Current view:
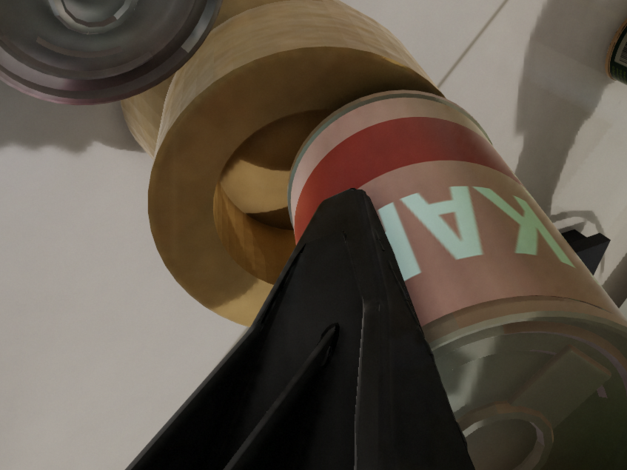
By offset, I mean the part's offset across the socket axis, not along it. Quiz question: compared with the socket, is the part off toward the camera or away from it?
Toward it

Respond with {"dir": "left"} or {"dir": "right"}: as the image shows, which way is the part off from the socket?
{"dir": "right"}

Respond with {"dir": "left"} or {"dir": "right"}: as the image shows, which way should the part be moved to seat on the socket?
{"dir": "left"}

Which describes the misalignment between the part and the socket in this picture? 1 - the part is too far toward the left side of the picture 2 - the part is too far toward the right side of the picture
2
